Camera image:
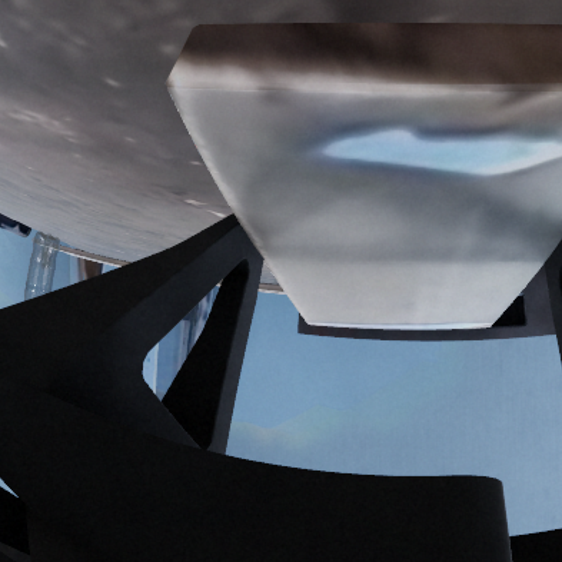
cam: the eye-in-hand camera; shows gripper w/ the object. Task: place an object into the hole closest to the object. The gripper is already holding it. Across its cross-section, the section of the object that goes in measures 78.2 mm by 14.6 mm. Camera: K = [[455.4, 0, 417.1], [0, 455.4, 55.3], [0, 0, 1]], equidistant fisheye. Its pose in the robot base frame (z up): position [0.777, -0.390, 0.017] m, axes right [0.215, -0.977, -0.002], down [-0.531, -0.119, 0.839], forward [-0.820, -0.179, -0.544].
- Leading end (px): [398, 314]
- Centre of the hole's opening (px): [437, 313]
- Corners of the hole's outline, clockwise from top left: [353, 296], [525, 292], [527, 326], [352, 328]
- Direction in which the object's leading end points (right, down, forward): [-0.04, 0.72, 0.69]
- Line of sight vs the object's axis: 13.7 degrees

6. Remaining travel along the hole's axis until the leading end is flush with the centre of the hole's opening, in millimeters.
Can't tell exactly when looking along the axis: roughly 2 to 25 mm. A look from the side would settle it.
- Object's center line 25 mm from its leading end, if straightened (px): [382, 313]
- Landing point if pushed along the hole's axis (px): [405, 314]

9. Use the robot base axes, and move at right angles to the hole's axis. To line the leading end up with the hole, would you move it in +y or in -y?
-y

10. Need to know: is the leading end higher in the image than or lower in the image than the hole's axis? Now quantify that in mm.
0.3 mm lower

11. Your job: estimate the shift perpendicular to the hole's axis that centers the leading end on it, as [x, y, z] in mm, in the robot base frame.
[5.8, -13.4, -0.3]

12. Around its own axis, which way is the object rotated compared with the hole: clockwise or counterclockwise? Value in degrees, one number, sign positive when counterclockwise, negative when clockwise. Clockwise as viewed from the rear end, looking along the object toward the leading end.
1.4

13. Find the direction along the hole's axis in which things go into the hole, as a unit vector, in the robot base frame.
[-0.92, -0.40, 0.00]

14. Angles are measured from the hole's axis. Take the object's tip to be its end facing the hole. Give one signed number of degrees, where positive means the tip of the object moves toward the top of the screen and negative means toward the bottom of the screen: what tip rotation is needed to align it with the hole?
13.3

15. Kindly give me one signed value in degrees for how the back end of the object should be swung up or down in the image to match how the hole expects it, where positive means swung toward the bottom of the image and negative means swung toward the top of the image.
+13.3°

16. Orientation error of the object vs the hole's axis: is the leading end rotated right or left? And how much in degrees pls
13.1 degrees left

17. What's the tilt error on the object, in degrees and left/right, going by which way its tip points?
13.1° left
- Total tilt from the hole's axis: 18.8 degrees
